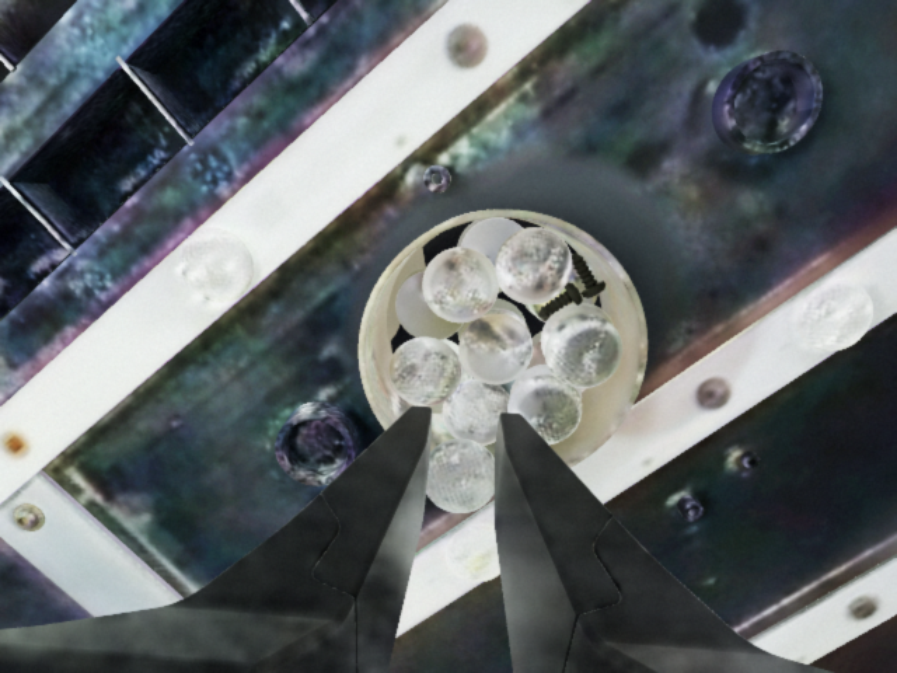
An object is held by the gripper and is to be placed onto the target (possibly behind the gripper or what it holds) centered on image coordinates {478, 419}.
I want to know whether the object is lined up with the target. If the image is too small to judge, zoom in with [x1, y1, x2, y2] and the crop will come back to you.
[370, 350, 590, 570]
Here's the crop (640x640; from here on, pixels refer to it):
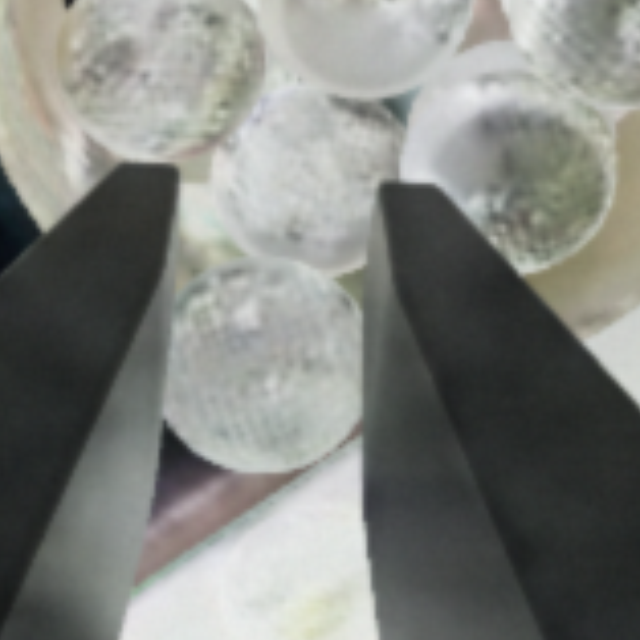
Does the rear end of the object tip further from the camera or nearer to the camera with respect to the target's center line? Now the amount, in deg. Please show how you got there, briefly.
Leading end at (262, 359)
10 mm back along its center line: (263, 424)
If it were straight, that would be at (264, 440)
The difference has a component of 15.9 px nearer to the camera
At about 13.75 px/mm, that's 15.9 / 13.75 = 1.2 mm
Its rear end leans asin(1.2 / 10) = 7° that way, so its leading end points further from the camera
Answer: nearer, 7 degrees
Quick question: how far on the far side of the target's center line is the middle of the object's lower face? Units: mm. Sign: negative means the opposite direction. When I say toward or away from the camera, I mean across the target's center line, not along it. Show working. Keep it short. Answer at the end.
Leading end at (262, 359), target at (316, 200)
Gap along the axis ≈ 8.2 mm
Pushed straight on, it lands at (260, 302)
Its miss has a component of 98.3 px further from the camera
Scale that way ≈ 12.24 px/mm
Offset = 98.3 / 12.24 = 8.0 mm
Answer: +8.0
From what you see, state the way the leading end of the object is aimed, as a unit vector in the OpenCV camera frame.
[0.01, -0.17, 0.99]
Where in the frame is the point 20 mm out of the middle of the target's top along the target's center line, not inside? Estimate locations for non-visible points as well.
(332, 339)
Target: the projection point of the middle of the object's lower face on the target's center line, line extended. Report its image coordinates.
(322, 251)
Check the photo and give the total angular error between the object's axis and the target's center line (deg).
7 degrees
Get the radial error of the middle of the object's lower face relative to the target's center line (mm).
9.3 mm
